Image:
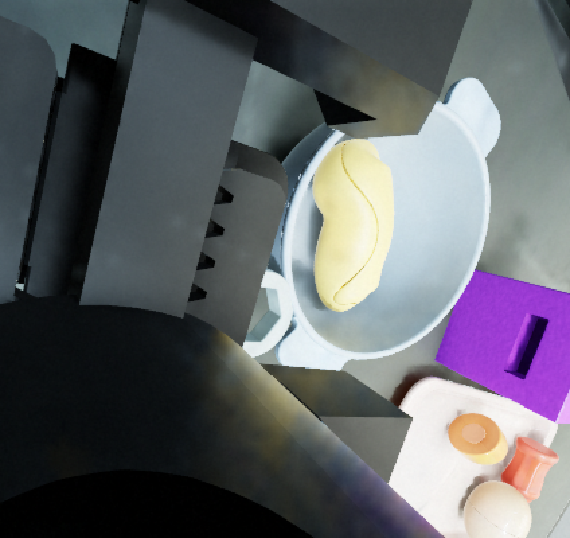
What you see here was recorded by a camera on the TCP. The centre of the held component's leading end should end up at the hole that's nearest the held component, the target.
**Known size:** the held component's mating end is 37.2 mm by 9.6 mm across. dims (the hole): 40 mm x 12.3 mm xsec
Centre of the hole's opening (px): (525, 346)
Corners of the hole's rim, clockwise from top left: (526, 312), (549, 319), (524, 380), (503, 370)
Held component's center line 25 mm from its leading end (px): (239, 310)
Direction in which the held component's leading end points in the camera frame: [0.86, 0.15, 0.49]
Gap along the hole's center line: 180.8 mm
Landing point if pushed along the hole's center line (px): (522, 346)
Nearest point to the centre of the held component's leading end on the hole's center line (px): (287, 314)
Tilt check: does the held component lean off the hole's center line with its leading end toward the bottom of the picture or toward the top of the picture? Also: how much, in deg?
1 deg up
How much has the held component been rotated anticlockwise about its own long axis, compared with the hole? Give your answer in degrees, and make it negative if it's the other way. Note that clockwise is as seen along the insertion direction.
-1
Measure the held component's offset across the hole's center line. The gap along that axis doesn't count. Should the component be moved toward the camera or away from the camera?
toward the camera
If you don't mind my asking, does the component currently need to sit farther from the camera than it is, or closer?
closer
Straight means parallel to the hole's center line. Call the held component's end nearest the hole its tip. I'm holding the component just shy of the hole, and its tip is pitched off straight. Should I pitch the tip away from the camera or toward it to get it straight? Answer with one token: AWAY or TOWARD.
TOWARD
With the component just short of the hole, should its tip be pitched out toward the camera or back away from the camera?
Out toward the camera
